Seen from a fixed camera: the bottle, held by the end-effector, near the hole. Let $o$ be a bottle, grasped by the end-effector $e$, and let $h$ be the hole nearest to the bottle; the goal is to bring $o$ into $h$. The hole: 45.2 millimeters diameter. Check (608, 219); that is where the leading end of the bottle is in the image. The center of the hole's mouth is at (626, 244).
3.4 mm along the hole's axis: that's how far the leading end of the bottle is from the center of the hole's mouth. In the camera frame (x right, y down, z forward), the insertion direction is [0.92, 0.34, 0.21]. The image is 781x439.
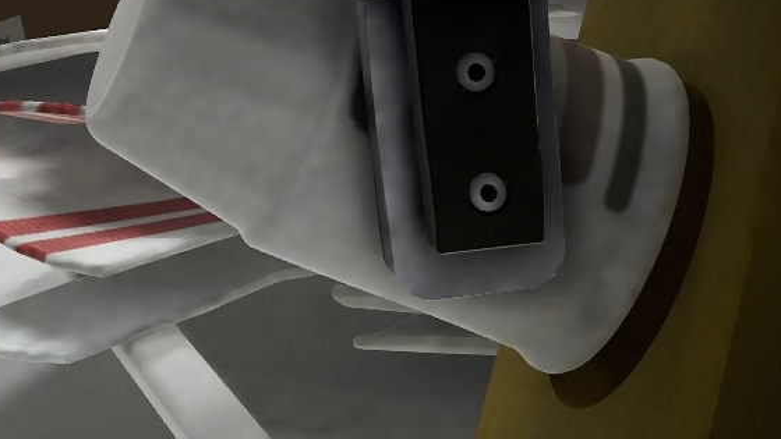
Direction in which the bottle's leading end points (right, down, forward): [0.92, 0.34, 0.21]

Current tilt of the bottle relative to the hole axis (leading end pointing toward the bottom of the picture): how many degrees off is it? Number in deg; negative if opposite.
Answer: 0

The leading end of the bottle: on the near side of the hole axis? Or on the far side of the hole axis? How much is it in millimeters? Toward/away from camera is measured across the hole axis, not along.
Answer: 0 mm
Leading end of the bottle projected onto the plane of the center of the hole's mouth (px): (631, 227)
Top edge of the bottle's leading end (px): (667, 64)
